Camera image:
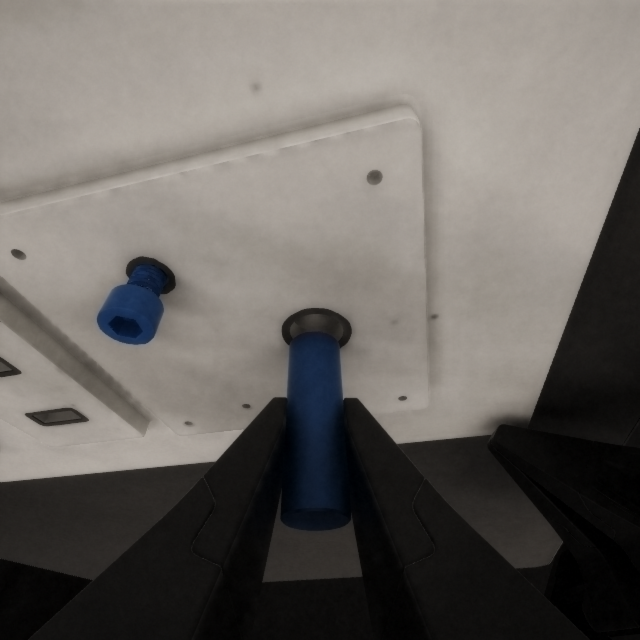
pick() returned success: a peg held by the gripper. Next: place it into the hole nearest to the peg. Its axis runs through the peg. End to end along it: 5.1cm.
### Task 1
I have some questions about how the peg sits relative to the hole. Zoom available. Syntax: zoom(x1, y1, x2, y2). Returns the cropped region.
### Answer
zoom(160, 260, 460, 560)
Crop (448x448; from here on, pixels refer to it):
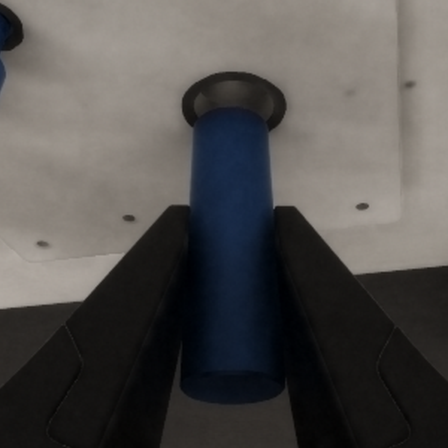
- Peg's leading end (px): [230, 129]
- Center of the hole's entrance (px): [233, 108]
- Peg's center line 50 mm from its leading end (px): [229, 385]
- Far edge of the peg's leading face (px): [230, 152]
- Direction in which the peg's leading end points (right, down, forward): [-0.01, -0.72, 0.69]
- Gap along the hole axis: 1.3 mm
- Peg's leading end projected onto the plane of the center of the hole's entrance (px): [230, 125]
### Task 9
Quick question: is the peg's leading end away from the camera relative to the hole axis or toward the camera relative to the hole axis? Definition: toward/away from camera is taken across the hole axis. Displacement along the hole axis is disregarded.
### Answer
Away
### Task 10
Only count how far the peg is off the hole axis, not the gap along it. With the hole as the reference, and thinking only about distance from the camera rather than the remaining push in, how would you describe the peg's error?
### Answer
Further from the camera than the target
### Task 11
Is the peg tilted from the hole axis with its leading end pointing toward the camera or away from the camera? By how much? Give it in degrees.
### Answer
Away, 0.4 degrees
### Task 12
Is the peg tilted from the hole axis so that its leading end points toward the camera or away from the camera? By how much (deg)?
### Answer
Away, 0.4 degrees
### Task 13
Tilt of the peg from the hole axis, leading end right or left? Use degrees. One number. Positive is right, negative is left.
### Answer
-0.5
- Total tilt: 0.7 degrees
